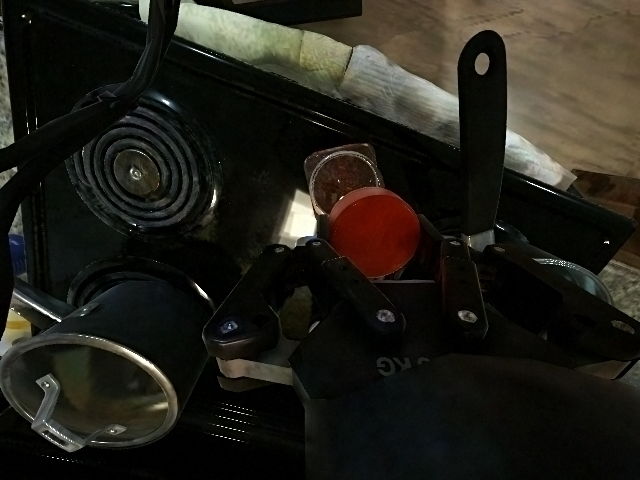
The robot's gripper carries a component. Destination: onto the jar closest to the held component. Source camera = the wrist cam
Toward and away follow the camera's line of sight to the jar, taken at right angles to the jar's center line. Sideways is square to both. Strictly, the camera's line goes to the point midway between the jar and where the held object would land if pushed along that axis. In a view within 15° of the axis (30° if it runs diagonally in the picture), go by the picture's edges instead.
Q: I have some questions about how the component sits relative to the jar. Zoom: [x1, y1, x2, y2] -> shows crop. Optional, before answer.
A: [240, 90, 460, 310]
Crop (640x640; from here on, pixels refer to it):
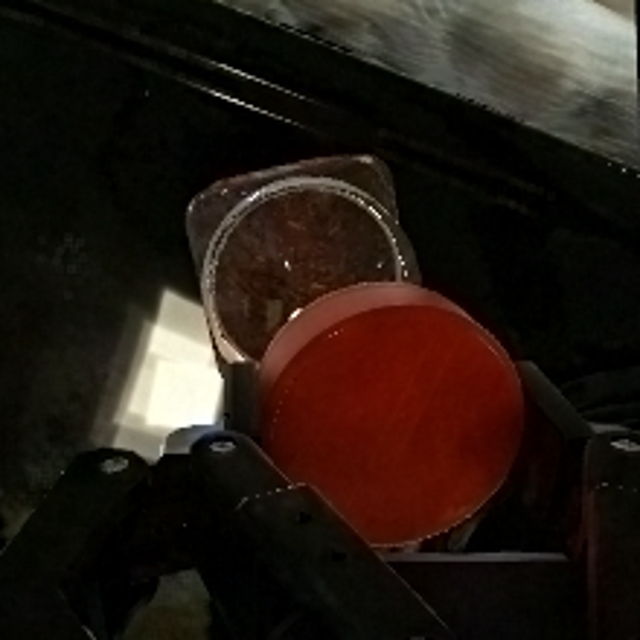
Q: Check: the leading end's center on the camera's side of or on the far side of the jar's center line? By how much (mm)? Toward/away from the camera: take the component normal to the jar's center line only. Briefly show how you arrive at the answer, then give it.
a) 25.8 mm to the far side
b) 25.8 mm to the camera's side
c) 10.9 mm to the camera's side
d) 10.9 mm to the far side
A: Leading end at [372, 399], jar at [313, 300]
Gap along the axis ≈ 8.2 mm
Pushed straight on, it lands at [366, 389]
Its miss has a component of 103.3 px away from the camera
Scale that way ≈ 4.01 px/mm
Offset = 103.3 / 4.01 = 25.8 mm
Answer: a
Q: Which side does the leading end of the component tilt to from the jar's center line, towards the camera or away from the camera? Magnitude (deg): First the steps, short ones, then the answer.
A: If it were straight, the component would be seen about 21° from end-on
It's seen about 25° from end-on
Its rear end leans 25 - 21 = 4° away from the camera, so its leading end points towards the camera
Answer: Towards, 4°
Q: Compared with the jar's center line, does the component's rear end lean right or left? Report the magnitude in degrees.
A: 0°
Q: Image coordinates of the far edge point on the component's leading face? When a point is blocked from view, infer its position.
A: [422, 489]
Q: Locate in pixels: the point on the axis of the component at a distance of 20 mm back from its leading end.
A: [392, 435]
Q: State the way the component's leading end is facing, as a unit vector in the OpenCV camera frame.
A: [-0.04, -0.42, 0.91]
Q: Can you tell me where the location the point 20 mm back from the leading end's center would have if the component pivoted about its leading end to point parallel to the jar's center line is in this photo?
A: [388, 429]
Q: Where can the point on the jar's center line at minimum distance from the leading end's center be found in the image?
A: [317, 307]
